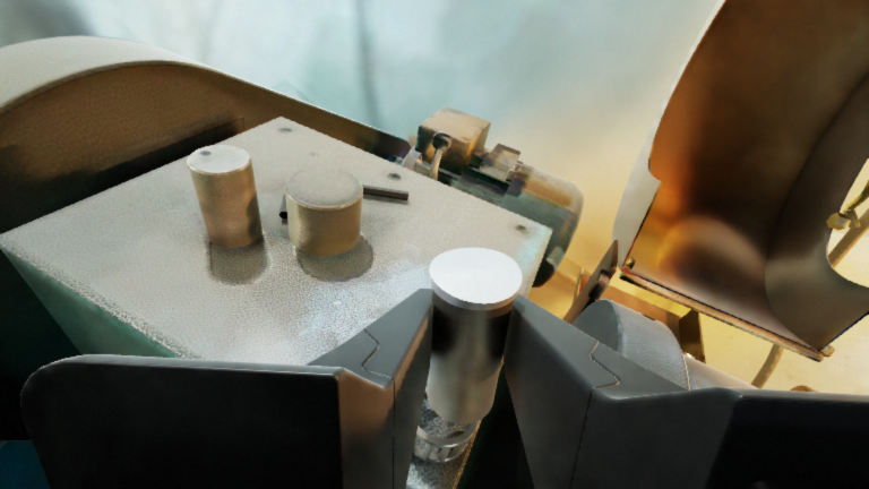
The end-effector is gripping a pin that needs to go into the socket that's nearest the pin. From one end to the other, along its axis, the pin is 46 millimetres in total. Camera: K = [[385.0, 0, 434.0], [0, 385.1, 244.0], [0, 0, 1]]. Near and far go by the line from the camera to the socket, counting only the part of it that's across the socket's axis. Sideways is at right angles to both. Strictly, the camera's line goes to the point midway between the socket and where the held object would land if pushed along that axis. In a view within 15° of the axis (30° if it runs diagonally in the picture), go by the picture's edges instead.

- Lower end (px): (460, 394)
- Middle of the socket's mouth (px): (442, 404)
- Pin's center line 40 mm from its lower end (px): (473, 289)
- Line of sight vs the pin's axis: 37 deg
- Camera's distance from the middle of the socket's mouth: 12.9 cm
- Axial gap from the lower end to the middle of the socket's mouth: 7.5 mm
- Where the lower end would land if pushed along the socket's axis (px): (454, 405)
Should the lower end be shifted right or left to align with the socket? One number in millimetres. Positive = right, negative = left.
-3.6
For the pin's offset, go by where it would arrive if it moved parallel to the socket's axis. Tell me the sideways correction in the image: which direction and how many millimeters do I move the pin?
Left, 3.6 mm
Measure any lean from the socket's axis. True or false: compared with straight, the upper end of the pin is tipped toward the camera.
False
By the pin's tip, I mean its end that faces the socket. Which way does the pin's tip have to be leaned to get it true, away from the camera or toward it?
Away
